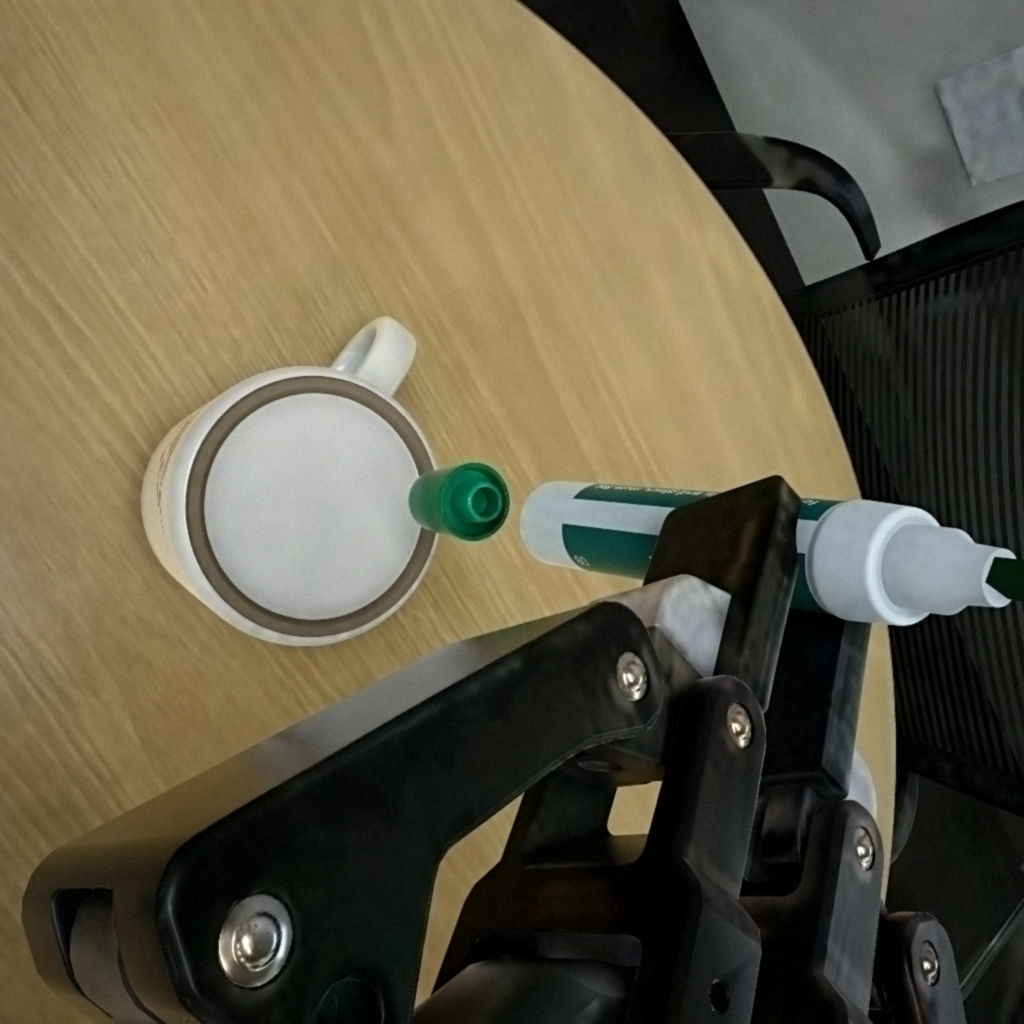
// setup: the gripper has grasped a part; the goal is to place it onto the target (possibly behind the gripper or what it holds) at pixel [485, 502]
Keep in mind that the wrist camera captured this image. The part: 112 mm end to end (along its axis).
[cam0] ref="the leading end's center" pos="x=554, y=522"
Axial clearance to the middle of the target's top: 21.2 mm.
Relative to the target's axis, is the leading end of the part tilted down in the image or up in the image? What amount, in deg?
up, 2°

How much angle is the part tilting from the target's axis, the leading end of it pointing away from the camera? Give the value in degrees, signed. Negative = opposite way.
1

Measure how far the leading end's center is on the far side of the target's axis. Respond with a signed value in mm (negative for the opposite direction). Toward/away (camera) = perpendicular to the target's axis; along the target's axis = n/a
6

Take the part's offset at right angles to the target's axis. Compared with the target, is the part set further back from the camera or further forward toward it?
Further back
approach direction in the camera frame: [-0.49, -0.02, 0.87]
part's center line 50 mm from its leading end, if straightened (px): x=706, y=532
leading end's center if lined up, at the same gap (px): x=531, y=503
